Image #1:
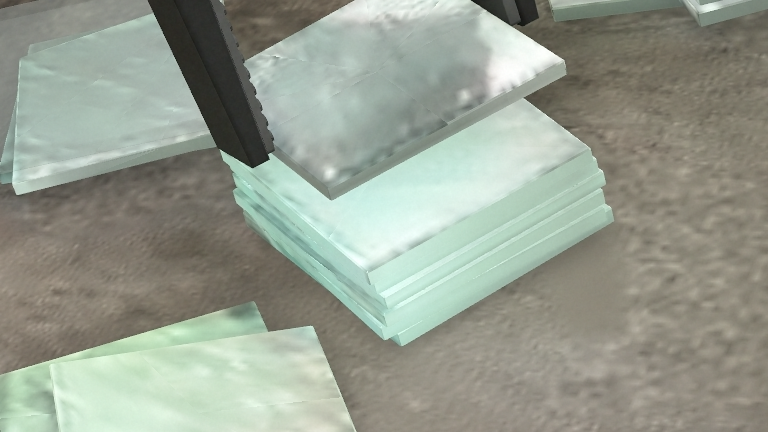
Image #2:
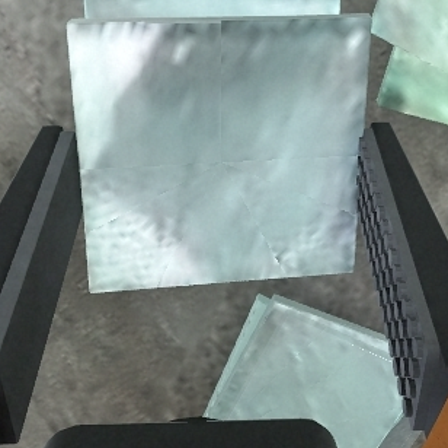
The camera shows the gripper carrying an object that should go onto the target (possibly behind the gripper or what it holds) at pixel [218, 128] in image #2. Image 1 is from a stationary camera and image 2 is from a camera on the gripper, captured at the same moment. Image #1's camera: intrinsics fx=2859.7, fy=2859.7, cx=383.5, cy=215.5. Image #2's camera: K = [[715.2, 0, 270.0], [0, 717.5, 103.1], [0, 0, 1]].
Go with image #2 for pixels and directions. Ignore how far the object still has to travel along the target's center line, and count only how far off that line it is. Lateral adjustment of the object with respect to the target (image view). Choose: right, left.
Left
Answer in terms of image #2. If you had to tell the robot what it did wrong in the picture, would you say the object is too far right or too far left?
I'd say it's too far right.
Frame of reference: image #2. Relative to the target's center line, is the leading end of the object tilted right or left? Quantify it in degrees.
Right, 1°
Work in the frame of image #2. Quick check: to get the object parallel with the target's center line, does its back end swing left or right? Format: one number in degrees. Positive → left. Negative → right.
-1
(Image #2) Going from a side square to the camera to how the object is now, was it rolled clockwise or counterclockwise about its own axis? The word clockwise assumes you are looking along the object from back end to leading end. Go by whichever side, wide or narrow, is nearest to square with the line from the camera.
Counterclockwise
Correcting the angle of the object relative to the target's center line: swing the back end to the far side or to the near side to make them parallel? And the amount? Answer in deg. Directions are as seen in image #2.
Near side, 3°
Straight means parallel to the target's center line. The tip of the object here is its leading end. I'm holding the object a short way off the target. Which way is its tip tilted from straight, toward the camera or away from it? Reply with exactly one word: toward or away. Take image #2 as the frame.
toward
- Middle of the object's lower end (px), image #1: (379, 84)
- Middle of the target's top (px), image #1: (400, 146)
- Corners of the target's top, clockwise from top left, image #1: (218, 146), (434, 31), (591, 145), (361, 273)
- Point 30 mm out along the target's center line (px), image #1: (370, 42)
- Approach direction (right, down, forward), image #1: [0.23, 0.78, 0.58]
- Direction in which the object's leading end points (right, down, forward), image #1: [0.24, 0.81, 0.53]
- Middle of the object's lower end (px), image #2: (221, 157)
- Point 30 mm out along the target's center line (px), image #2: (217, 179)
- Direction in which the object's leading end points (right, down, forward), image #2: [-0.04, -0.38, 0.92]
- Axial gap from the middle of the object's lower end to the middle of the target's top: 18 mm
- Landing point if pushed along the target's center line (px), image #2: (221, 128)
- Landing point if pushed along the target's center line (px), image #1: (397, 147)
